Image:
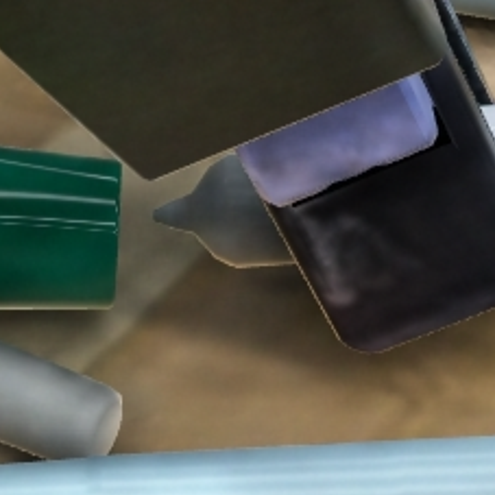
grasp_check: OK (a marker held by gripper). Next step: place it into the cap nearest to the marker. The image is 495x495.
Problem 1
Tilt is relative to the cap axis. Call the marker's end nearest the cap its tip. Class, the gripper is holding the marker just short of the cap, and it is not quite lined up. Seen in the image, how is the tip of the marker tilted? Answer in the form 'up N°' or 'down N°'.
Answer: down 7°
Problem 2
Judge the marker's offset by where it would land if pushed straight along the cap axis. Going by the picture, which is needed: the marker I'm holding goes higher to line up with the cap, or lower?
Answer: lower
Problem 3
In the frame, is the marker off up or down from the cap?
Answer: up
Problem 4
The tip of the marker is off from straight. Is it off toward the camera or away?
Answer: away
